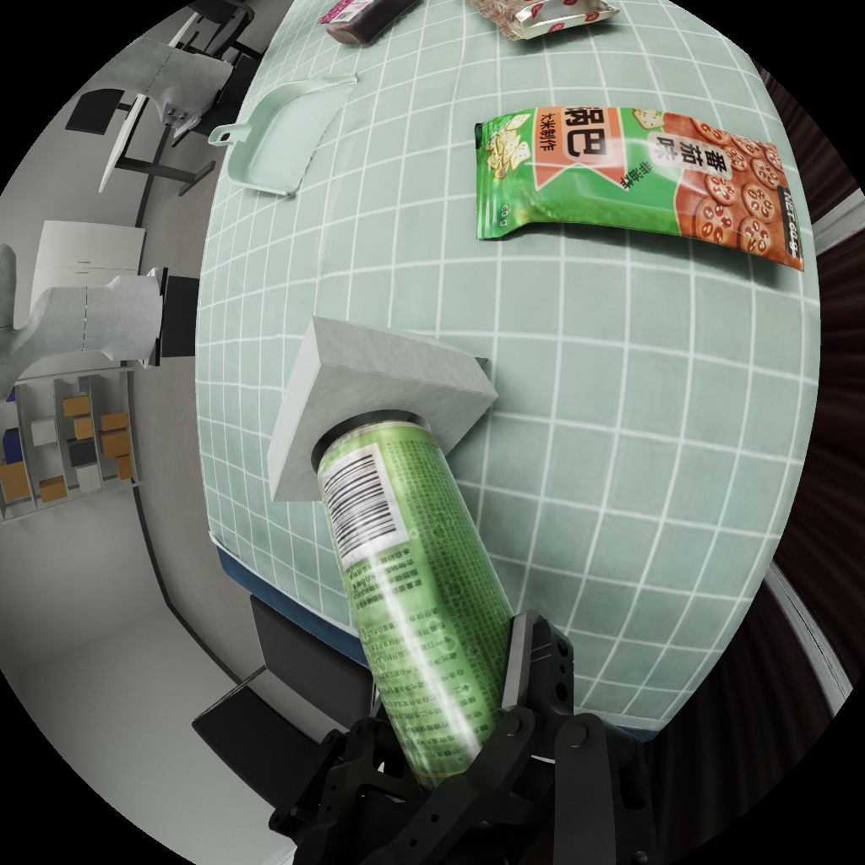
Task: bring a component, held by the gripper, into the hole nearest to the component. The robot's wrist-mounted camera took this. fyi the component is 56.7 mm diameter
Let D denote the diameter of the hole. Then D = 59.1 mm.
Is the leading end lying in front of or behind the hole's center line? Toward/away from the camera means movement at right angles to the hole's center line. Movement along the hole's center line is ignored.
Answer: in front
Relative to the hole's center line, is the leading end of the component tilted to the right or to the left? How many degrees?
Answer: left, 0.3 degrees
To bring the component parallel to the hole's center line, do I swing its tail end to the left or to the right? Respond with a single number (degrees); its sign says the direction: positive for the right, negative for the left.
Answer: -0.3
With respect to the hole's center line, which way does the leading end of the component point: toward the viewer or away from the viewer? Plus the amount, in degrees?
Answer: toward, 0.6 degrees
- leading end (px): (376, 456)
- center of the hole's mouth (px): (372, 452)
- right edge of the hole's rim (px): (431, 434)
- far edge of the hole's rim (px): (381, 480)
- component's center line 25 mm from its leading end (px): (391, 503)
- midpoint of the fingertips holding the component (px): (471, 650)
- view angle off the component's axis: 58.4 degrees
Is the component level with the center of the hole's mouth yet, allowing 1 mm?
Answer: no
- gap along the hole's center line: 4.3 mm
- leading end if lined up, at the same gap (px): (375, 459)
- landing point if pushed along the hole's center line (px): (374, 448)
